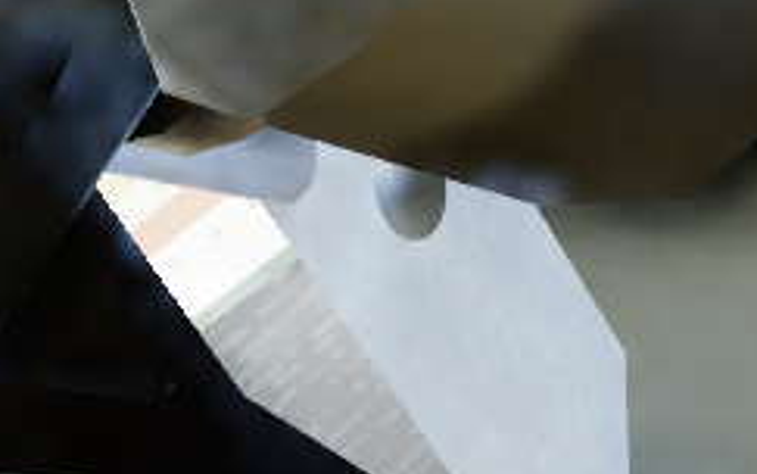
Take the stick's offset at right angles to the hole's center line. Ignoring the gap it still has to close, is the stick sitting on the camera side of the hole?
Yes
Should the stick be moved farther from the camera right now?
Yes
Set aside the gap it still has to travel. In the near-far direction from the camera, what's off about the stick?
It's too near the camera.
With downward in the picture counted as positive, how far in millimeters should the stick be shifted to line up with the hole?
+3 mm
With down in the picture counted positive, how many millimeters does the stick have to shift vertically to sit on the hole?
3 mm
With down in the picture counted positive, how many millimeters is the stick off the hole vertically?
-3 mm
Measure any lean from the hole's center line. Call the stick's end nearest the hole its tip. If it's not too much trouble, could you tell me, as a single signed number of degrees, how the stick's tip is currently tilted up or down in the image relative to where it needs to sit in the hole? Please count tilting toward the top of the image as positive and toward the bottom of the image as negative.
-12.0°
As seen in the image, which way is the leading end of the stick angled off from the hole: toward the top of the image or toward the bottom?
bottom
